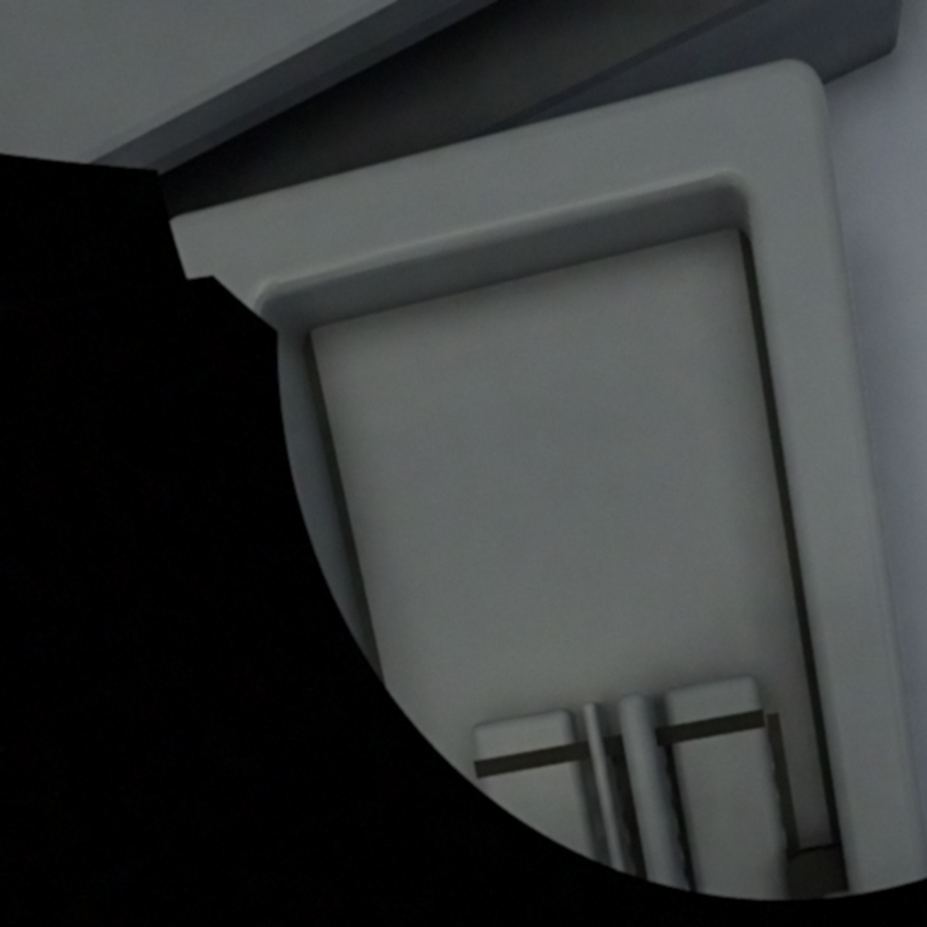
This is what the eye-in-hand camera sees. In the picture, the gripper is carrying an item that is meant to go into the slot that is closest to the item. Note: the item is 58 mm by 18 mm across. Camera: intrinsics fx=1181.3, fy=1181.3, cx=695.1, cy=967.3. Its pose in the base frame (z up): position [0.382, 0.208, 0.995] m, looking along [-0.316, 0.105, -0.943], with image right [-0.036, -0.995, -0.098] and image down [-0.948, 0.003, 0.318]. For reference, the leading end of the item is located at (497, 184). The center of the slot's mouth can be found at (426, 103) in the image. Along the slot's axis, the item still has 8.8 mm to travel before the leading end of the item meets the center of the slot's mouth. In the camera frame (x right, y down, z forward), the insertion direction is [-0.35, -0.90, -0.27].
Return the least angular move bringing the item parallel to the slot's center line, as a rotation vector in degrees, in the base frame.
[2, -7, 10]
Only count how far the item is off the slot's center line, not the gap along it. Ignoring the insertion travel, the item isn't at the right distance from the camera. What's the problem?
It's too close to the camera.
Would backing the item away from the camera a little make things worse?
No
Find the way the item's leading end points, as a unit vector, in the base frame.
[0.98, 0.15, -0.13]
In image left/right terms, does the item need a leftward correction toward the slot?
Yes
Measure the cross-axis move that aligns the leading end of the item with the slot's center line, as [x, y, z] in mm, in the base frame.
[-1.2, 3.6, -1.8]
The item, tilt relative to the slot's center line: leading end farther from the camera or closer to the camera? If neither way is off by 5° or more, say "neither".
Farther
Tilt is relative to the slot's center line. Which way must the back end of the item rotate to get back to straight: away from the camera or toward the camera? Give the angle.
Away from the camera, 6°
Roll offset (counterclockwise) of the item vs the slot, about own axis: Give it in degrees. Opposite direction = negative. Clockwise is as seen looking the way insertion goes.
-1
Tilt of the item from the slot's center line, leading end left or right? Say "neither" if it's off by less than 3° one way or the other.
Right
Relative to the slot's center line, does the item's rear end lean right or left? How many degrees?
Left, 11°
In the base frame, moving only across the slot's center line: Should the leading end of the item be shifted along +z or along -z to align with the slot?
-z
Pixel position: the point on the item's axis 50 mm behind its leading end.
(600, 744)
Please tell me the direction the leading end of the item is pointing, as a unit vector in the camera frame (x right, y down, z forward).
[-0.17, -0.97, -0.17]
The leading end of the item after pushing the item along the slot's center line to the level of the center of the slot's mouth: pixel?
(458, 76)
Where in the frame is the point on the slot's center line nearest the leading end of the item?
(465, 208)
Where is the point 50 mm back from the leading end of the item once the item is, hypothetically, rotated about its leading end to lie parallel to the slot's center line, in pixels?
(692, 717)
